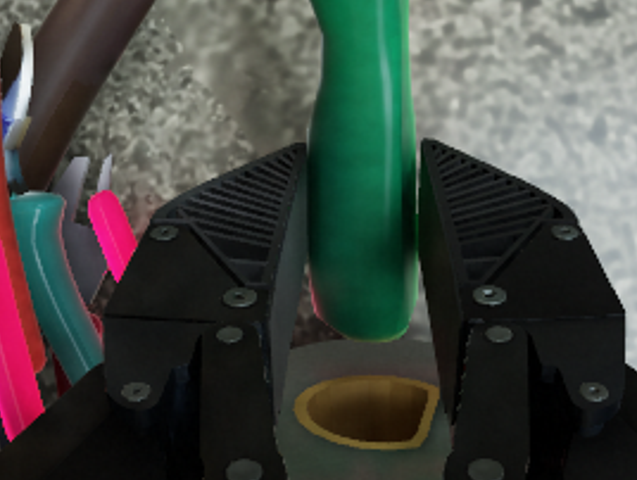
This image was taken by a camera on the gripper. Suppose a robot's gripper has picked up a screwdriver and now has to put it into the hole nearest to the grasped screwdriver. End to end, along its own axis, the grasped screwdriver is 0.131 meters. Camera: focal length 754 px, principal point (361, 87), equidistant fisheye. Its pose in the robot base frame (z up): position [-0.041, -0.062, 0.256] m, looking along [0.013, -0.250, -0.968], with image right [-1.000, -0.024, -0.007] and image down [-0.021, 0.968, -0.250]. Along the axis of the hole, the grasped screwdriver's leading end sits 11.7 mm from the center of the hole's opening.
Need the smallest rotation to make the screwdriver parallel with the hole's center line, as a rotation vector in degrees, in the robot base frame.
[5, 0, -1]
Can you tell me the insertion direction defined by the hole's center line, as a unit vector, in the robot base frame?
[-0.03, 0.92, -0.39]
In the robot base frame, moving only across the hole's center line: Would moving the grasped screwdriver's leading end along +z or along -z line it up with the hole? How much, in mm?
15.4 mm +z
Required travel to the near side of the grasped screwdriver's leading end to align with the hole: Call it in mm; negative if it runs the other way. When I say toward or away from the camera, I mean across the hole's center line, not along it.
16.7
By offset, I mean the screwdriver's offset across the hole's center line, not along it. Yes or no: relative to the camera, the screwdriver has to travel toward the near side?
Yes
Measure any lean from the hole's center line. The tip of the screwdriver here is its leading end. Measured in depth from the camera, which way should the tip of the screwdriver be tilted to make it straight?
Toward the camera
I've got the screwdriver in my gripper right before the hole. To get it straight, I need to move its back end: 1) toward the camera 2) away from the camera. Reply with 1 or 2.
2
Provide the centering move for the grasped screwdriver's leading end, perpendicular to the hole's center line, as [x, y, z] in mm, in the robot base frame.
[-0.4, 6.5, 15.4]
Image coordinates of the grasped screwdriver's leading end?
(370, 331)
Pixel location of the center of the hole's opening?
(372, 409)
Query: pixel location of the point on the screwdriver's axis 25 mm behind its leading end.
(367, 237)
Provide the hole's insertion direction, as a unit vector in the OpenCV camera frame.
[0.01, 0.99, 0.15]
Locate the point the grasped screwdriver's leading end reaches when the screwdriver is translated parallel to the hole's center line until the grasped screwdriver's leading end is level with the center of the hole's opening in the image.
(371, 372)
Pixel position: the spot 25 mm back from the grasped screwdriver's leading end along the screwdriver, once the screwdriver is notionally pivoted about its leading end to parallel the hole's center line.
(369, 233)
